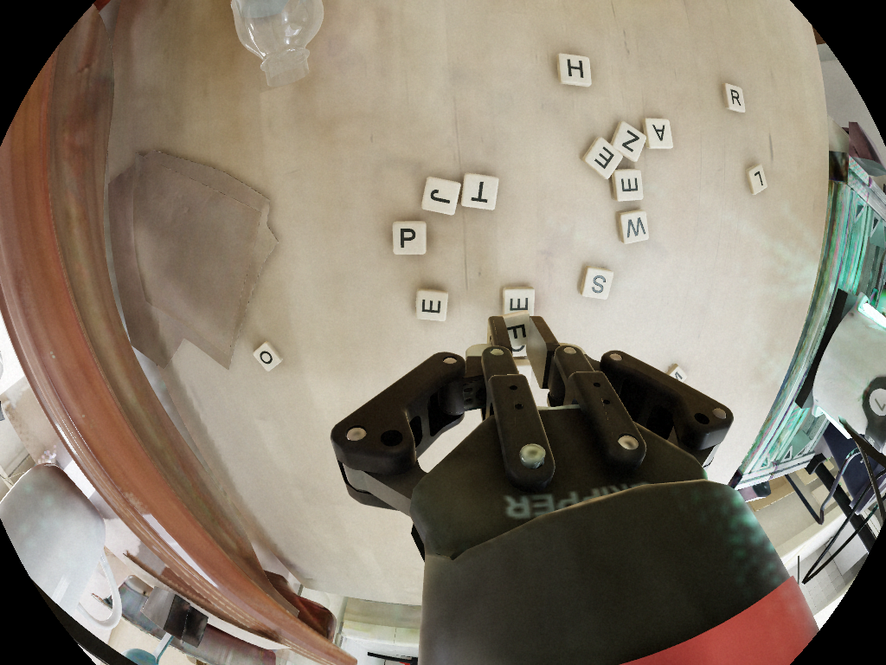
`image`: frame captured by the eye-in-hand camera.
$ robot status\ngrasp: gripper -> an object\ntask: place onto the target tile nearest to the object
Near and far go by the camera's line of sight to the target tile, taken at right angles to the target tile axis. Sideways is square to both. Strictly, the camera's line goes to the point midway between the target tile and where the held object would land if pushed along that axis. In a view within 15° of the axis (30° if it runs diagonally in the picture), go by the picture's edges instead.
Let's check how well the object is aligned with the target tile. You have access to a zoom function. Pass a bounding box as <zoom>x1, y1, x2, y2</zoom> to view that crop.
<zoom>440, 240, 550, 350</zoom>
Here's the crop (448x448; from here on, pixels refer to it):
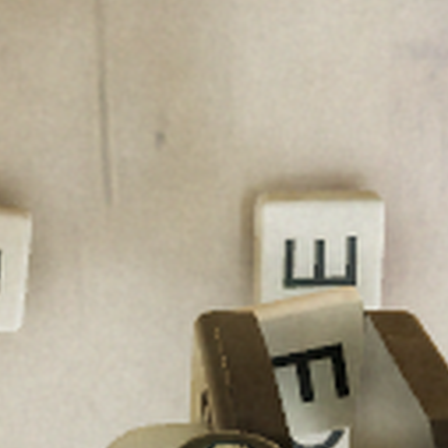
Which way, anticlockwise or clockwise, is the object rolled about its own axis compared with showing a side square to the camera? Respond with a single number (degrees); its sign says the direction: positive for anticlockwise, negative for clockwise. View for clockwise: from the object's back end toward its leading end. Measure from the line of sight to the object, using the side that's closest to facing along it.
-5.6
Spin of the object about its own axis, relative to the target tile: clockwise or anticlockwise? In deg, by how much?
anticlockwise, 11.2 degrees
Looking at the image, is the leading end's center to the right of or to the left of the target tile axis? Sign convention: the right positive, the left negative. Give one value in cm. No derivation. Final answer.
-0.84
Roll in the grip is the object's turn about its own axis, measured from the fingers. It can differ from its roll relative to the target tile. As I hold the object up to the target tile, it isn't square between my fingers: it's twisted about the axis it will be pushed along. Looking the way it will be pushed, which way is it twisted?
Counterclockwise
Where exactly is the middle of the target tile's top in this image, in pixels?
[321, 260]
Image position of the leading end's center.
[295, 360]
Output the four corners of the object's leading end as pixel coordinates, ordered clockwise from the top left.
[210, 312], [357, 281], [375, 406], [236, 435]
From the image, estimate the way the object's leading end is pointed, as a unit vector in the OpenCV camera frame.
[0.03, -0.51, 0.86]
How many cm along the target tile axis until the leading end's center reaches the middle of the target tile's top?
2.93 cm
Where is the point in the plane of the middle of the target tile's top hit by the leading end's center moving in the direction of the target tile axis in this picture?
[268, 277]
